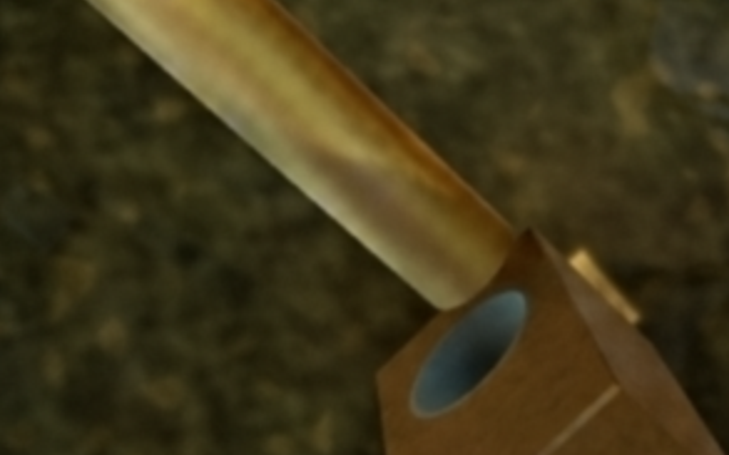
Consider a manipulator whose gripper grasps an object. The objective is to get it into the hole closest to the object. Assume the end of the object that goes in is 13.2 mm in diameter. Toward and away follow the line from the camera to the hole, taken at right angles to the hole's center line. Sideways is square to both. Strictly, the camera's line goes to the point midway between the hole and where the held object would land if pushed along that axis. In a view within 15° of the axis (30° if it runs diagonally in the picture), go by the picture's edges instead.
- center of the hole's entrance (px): (468, 351)
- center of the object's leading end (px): (480, 274)
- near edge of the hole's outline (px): (489, 372)
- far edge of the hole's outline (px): (450, 331)
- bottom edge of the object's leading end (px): (444, 314)
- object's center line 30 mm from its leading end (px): (284, 94)
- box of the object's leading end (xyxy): [441, 232, 521, 316]
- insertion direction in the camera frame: [0.64, 0.61, 0.47]
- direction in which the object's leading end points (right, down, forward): [0.64, 0.59, 0.49]
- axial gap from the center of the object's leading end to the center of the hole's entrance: 0.49 cm
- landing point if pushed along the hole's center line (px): (509, 300)
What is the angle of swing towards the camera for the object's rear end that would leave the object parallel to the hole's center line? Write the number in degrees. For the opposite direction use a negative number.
-1.4
